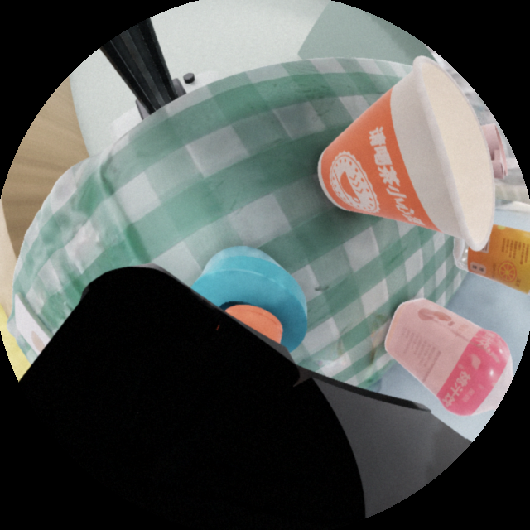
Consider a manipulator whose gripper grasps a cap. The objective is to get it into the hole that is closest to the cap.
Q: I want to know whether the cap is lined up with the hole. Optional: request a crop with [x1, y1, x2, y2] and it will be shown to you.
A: [170, 240, 310, 380]
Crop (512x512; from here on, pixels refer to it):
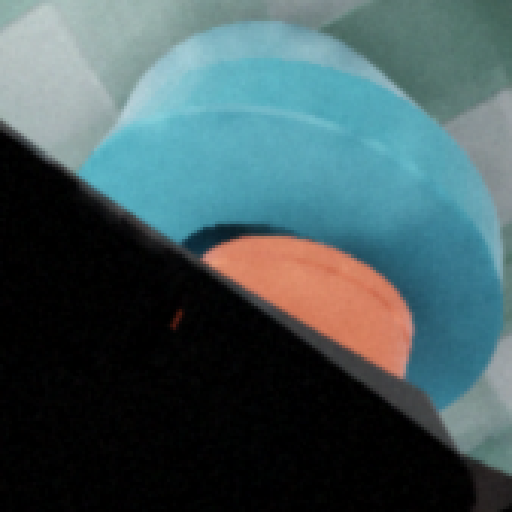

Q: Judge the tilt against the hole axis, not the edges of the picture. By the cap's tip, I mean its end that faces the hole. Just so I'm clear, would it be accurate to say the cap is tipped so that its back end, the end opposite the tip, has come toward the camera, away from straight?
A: No

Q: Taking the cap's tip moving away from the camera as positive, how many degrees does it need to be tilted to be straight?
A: 6°

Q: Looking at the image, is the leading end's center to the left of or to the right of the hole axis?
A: right

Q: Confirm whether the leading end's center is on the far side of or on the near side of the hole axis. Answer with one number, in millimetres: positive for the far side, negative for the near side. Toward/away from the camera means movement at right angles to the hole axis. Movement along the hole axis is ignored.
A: -4.4

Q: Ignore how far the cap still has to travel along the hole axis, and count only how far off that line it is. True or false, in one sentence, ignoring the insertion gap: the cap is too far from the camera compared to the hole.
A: False, it is not too far from the camera.

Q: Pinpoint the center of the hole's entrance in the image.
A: (267, 310)

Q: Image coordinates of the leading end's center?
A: (298, 318)

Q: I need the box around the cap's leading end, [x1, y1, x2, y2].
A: [189, 236, 412, 383]

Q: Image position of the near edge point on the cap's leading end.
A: (325, 245)

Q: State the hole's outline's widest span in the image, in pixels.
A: 223 px

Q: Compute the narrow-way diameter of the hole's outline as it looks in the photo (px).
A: 148 px

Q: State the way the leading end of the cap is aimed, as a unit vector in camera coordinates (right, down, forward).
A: [0.18, -0.53, 0.83]

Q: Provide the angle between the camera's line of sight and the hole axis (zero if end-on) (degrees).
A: 48°

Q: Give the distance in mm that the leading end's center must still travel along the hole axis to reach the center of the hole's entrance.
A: 3.5 mm

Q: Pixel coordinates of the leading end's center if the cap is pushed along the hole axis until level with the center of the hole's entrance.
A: (303, 302)
